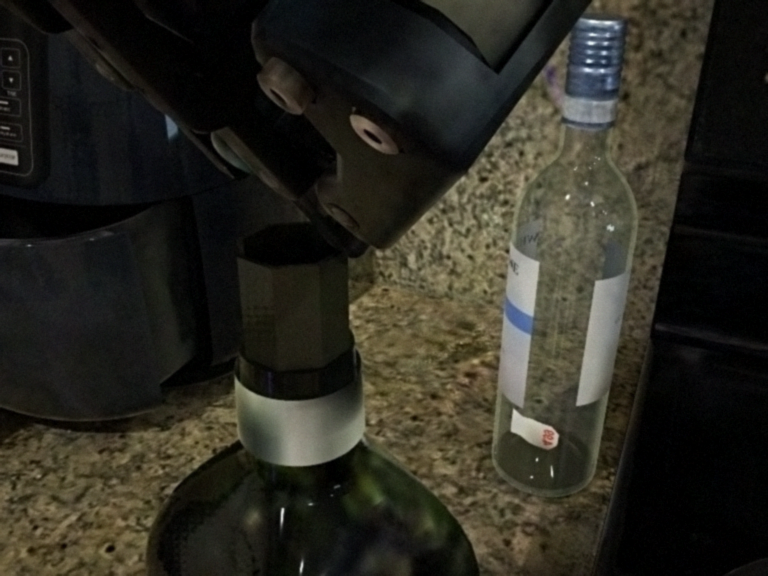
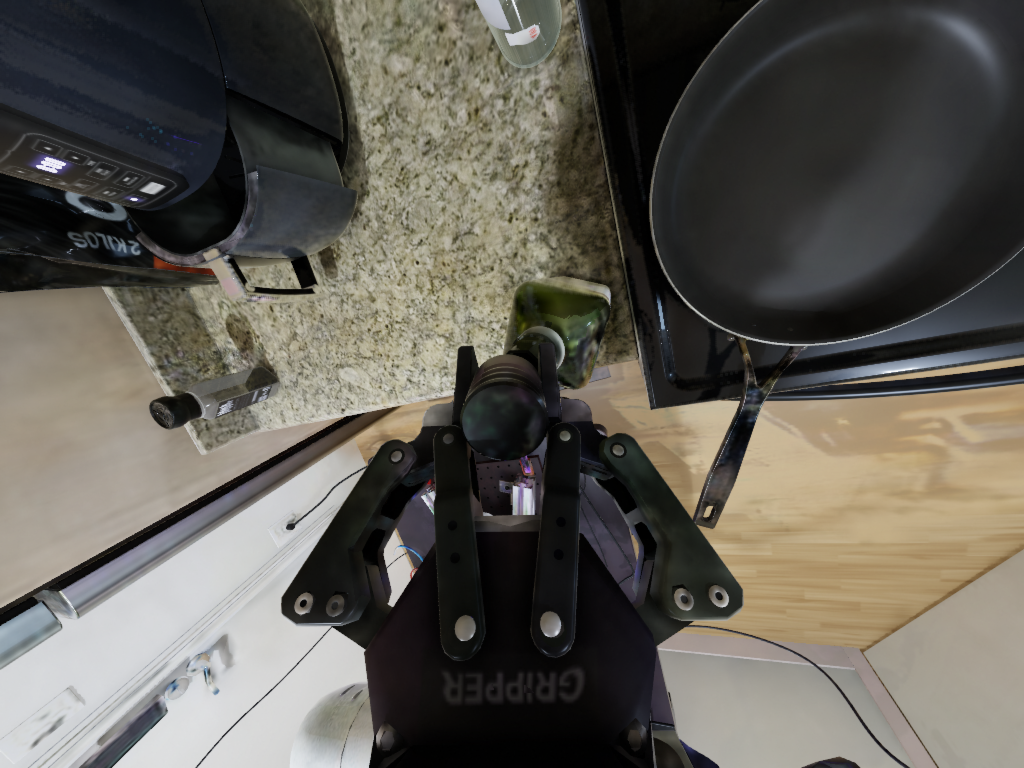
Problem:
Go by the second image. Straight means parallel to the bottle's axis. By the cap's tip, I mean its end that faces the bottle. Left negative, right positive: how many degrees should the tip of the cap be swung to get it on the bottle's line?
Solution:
15°

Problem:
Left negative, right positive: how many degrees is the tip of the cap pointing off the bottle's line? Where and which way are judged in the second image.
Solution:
-15°

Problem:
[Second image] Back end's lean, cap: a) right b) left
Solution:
a
